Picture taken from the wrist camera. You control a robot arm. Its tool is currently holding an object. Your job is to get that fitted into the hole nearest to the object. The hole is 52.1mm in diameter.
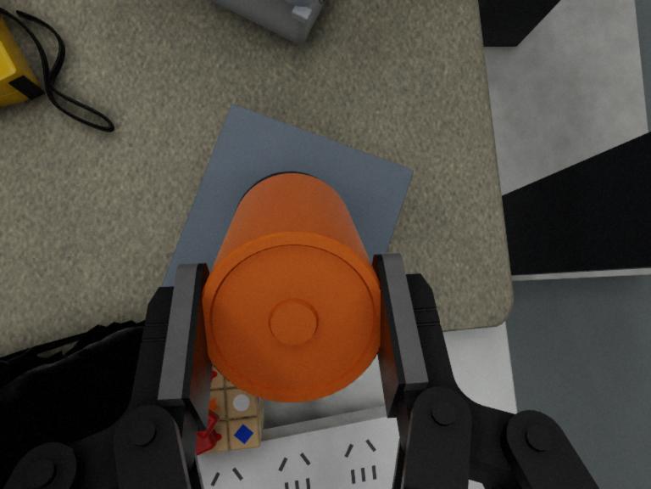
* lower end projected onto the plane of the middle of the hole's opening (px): (292, 237)
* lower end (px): (292, 231)
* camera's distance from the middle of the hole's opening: 22.9 cm
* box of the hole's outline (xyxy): [232, 171, 347, 284]

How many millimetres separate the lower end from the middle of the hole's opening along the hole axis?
Can't tell exactly when looking along the axis: about 19 to 43 mm. A side view would help.
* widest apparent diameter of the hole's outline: 114 px
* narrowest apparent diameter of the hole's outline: 112 px
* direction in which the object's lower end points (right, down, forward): [-0.07, -0.31, 0.95]
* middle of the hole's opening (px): (290, 227)

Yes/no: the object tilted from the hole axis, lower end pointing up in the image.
yes

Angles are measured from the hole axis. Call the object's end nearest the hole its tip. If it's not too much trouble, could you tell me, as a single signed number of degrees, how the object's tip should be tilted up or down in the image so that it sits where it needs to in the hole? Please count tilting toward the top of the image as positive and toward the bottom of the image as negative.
-23°
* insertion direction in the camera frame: [-0.08, 0.09, 0.99]

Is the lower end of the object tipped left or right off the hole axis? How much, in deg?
0 degrees

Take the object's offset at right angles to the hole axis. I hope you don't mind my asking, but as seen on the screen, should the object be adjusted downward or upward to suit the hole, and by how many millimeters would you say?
Upward, 4.7 mm

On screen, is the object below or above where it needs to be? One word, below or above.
below
